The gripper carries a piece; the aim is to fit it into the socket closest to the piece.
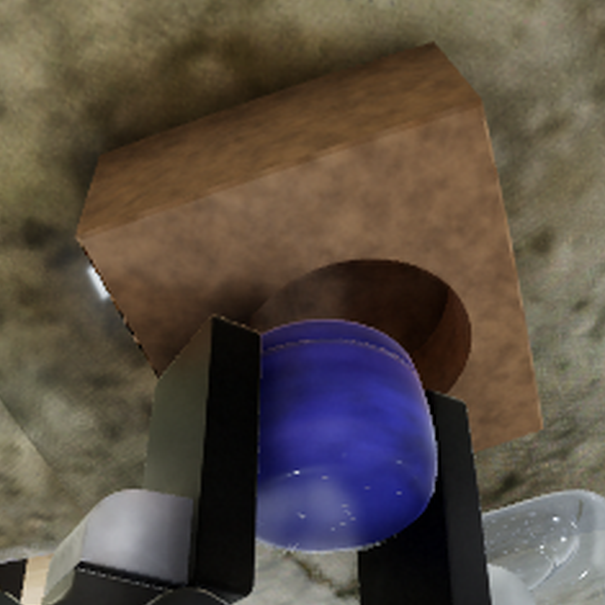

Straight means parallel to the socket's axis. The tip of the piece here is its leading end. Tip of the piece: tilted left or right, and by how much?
Right by 4.2°

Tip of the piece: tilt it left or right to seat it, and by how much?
Left by 4.2°

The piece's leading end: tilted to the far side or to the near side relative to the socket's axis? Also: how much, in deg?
8.3 degrees to the near side

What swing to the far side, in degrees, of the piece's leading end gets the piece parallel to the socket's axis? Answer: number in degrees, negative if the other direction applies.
8.3

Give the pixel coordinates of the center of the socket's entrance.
(357, 355)

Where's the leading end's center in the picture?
(317, 380)

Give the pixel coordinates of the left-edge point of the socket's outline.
(242, 378)

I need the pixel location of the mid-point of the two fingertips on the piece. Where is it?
(312, 390)

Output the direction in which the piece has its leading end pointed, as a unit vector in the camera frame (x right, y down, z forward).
[-0.08, -0.65, 0.76]

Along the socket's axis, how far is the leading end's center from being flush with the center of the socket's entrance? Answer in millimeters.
4.3 mm

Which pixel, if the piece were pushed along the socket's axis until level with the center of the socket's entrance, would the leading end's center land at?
(314, 361)

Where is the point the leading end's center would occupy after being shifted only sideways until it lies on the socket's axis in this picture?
(362, 373)
